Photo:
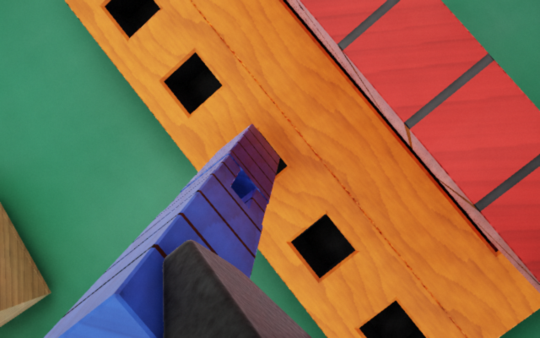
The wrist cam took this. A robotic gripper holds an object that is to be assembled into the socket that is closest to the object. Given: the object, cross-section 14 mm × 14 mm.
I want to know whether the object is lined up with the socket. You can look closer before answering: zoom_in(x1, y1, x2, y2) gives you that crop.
zoom_in(150, 40, 340, 230)
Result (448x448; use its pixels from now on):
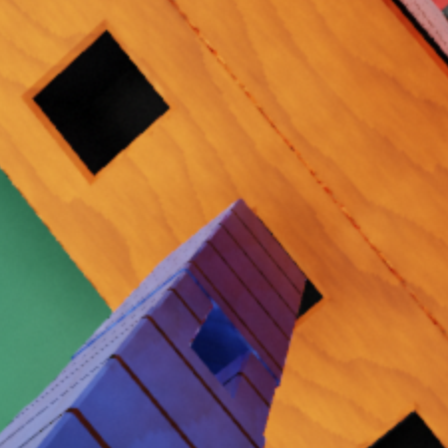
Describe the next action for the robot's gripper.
Tilt the object's tail end 10 degrees left and 9 degrees toward the top of the picture, pivoting on its leading end. Twist it 2 degrees counterclockwise, as seen from its tail end. Shift the object 2.2 mm left and 2.7 mm toward the bottom of the picture. Then guide it straight in.
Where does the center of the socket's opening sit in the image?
[248, 290]
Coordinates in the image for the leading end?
[233, 270]
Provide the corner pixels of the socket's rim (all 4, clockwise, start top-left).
[172, 282], [255, 210], [326, 297], [241, 370]
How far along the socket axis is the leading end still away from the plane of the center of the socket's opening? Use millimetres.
Unclear from nearly end-on: roughly 4 to 25 mm. A look from the side would settle it.
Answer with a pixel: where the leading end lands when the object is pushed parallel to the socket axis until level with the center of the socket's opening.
[263, 271]
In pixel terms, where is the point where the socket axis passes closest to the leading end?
[217, 290]
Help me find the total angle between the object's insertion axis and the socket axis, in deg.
14 degrees
